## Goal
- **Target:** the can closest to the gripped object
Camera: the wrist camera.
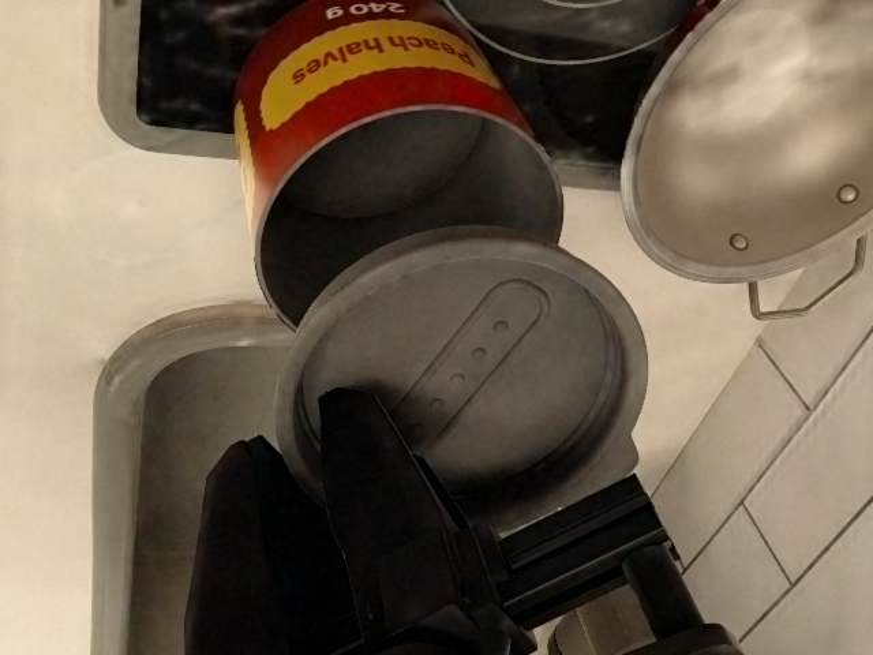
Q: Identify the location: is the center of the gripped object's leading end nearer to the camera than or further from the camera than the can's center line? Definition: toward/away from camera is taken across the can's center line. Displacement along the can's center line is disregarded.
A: further

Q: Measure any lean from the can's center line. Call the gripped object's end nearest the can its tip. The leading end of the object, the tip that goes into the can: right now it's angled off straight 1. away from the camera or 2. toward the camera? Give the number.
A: 1

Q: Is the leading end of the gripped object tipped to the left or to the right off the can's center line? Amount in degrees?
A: 2° right

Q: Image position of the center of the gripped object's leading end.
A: (455, 374)

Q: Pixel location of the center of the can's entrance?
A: (414, 245)

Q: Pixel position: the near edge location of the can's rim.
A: (368, 121)

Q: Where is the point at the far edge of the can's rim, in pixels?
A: (450, 342)

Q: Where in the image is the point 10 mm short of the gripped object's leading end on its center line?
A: (466, 408)

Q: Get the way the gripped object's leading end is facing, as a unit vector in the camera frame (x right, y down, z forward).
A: [-0.17, -0.55, 0.82]

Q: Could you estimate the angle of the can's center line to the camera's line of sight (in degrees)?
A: 41

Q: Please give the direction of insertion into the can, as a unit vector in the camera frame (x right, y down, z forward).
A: [-0.25, -0.68, 0.69]

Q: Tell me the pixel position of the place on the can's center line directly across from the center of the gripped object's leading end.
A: (457, 360)

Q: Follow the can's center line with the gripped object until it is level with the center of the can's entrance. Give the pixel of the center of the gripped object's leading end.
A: (413, 258)
